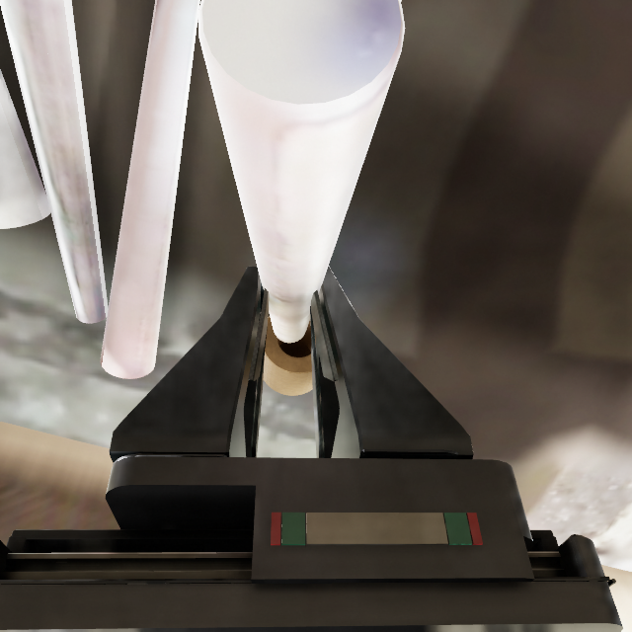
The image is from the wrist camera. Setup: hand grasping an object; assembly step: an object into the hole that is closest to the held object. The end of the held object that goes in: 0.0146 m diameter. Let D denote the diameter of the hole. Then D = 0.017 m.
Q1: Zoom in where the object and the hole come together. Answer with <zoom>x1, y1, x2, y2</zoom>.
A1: <zoom>200, 240, 370, 410</zoom>
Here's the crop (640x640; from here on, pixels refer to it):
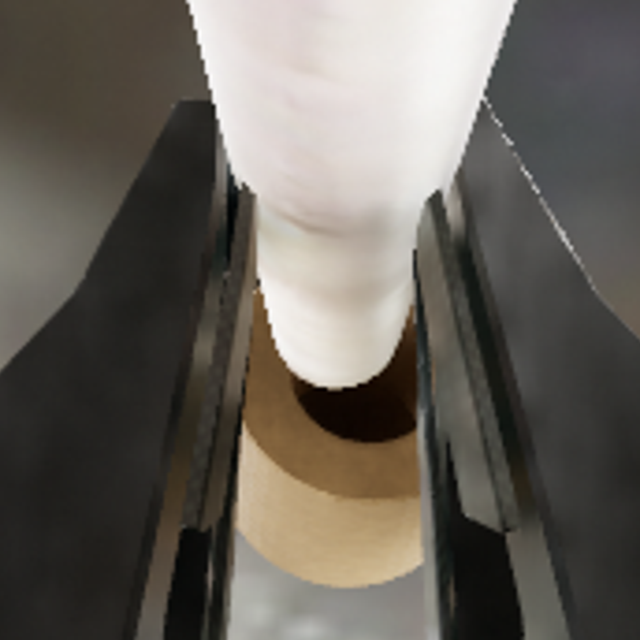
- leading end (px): (337, 327)
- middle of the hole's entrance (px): (368, 368)
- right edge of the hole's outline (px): (446, 384)
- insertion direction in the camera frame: [-0.12, 0.41, 0.91]
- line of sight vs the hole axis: 22°
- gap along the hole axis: 7 mm
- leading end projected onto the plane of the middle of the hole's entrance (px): (332, 351)
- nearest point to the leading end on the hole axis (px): (374, 344)
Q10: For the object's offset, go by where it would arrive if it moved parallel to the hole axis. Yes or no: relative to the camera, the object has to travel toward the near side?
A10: Yes
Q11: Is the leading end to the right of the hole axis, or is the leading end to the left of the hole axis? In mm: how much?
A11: 4 mm left
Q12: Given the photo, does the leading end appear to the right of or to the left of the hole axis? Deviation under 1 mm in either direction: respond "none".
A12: left
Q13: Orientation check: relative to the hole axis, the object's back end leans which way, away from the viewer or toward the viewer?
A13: toward
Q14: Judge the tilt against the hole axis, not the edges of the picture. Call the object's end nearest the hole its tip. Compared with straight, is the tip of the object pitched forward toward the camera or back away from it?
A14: The tip is pitched back away from the camera.
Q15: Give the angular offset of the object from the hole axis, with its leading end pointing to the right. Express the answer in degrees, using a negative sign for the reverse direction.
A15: +2
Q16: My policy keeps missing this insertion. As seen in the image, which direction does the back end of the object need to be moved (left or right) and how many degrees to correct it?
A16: Right, 2 degrees
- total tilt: 11°
